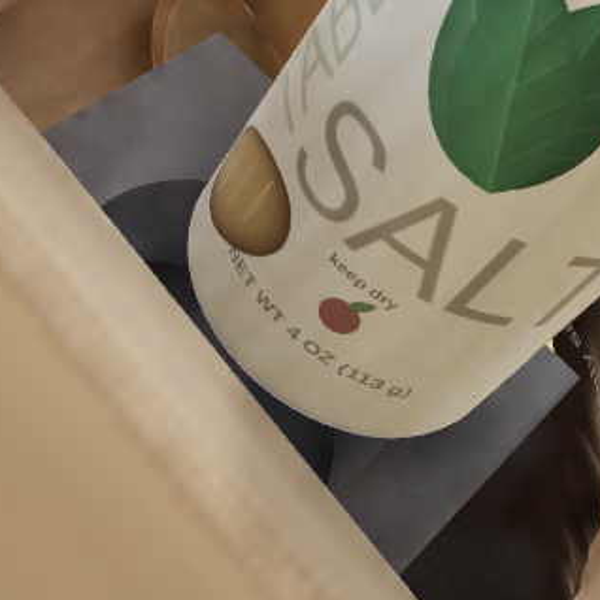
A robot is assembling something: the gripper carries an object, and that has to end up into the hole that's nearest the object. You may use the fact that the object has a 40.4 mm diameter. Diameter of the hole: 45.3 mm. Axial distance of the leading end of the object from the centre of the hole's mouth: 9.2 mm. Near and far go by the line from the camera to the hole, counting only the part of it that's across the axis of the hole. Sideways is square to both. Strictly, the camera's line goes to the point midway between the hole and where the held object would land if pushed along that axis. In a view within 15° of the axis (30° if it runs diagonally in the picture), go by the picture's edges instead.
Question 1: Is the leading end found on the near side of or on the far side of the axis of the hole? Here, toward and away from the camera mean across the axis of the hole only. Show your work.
Leading end at (337, 296), hole at (238, 326)
Gap along the axis ≈ 9.2 mm
Pushed straight in, it lands at (301, 337)
Its miss has a component of 32.1 px to the far side
Scale that way ≈ 5.96 px/mm
Offset = 32.1 / 5.96 = 5.4 mm
Answer: Far side

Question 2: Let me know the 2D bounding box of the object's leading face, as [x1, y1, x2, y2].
[182, 165, 482, 444]

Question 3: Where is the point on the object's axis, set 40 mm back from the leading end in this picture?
(541, 60)

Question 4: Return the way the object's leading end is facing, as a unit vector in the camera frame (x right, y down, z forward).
[-0.33, 0.52, 0.79]

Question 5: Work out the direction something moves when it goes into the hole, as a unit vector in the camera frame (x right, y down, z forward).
[-0.32, 0.50, 0.80]

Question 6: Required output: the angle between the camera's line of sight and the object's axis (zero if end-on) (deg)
47°

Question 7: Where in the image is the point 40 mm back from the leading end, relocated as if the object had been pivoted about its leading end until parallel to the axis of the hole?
(538, 64)
